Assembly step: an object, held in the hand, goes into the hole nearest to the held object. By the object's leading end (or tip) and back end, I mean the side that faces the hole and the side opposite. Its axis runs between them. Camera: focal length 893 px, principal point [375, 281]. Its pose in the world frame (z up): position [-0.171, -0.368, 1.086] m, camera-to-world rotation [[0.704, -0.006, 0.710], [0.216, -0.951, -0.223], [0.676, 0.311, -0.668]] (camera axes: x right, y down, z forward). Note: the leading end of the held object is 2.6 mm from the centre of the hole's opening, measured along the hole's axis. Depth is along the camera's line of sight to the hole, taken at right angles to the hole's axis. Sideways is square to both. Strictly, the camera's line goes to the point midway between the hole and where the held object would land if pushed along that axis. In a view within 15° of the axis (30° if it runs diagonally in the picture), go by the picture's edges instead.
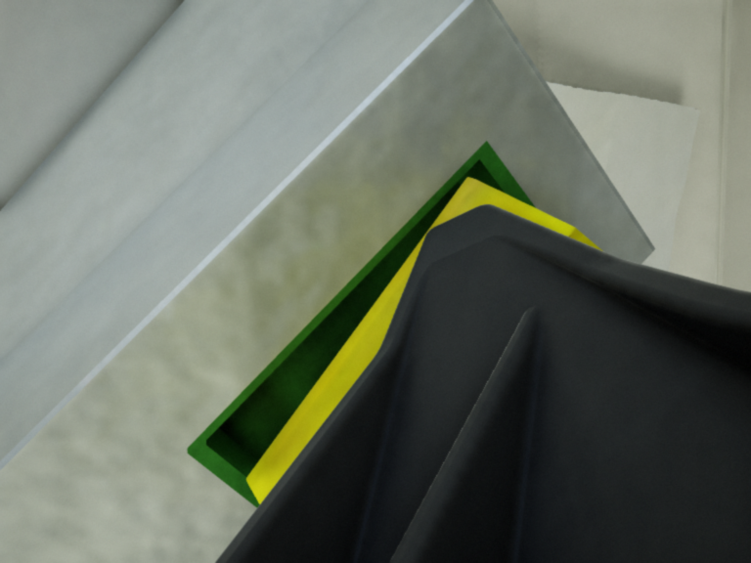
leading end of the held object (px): [416, 371]
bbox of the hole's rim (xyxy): [201, 159, 576, 545]
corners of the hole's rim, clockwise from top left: [479, 159], [576, 288], [331, 545], [201, 441]
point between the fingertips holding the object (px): [518, 276]
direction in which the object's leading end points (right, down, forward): [-0.41, -0.27, 0.87]
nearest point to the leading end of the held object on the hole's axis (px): [409, 365]
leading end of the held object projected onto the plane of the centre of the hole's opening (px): [409, 366]
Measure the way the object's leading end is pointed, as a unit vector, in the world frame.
[0.33, -0.02, -0.94]
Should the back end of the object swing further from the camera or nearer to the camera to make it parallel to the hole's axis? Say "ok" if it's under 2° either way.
ok
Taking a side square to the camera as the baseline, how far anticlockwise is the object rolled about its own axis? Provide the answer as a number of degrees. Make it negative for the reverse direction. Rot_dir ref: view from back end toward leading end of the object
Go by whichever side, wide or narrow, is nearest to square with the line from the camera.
3
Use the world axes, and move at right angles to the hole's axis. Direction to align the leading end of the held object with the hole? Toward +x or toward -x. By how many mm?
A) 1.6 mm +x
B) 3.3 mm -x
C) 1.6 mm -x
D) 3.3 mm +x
C
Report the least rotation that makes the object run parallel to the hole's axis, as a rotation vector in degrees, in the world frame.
[1, 1, 0]
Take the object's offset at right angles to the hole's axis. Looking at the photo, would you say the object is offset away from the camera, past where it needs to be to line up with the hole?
Yes
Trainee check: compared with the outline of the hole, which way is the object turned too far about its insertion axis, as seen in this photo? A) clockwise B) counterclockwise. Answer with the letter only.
B
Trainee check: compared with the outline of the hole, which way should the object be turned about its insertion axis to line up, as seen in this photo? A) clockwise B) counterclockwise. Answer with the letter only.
A
